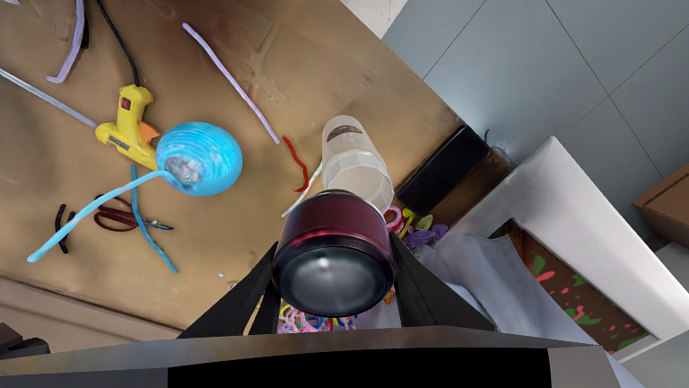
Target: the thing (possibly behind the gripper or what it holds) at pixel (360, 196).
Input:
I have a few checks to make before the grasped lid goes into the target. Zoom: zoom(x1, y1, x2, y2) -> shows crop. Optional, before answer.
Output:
zoom(240, 130, 430, 320)
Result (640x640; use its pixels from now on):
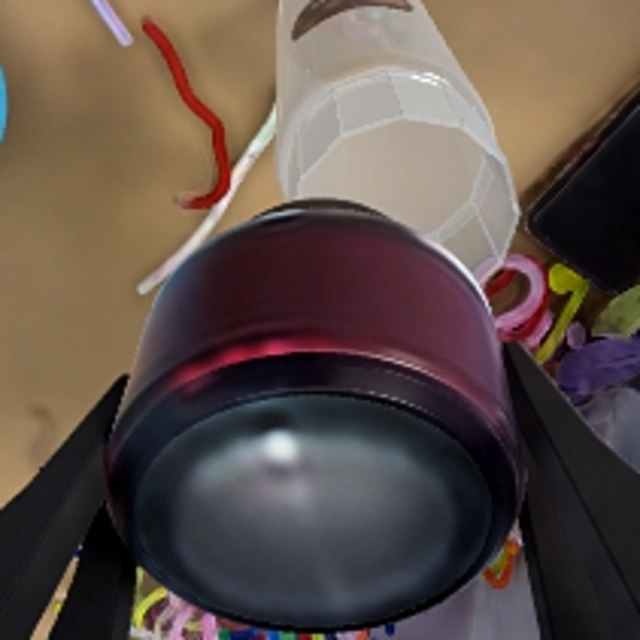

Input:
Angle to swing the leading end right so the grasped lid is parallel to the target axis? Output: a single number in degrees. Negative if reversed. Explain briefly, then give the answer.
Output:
Leading end at [324, 281]
50 mm back along its center line: [317, 450]
If it were straight, that would be at [338, 439]
The difference has a component of 22.9 px left
At about 5.77 px/mm, that's 22.9 / 5.77 = 4.0 mm
Its back end leans asin(4.0 / 50) = 5° that way, so its leading end points right
Answer: -5

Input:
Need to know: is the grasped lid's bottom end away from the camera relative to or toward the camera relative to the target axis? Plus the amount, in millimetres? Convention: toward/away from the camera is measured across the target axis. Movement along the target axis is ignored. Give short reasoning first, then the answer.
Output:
Leading end at [324, 281], target at [404, 223]
Gap along the axis ≈ 32.5 mm
Pushed straight in, it lands at [317, 213]
Its miss has a component of 25.5 px toward the camera
Scale that way ≈ 3.31 px/mm
Offset = 25.5 / 3.31 = 7.7 mm
Answer: 7.7 mm toward

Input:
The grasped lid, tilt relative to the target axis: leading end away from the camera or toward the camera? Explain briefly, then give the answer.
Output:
Leading end at [324, 281]
50 mm back along its center line: [317, 450]
If it were straight, that would be at [338, 439]
The difference has a component of 8.0 px away from the camera
At about 4.31 px/mm, that's 8.0 / 4.31 = 1.9 mm
Its back end leans asin(1.9 / 50) = 2° that way, so its leading end points toward the camera
Answer: Toward
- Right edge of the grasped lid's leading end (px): [425, 267]
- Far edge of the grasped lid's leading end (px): [342, 358]
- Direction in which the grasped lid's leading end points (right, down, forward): [-0.01, -0.52, 0.86]
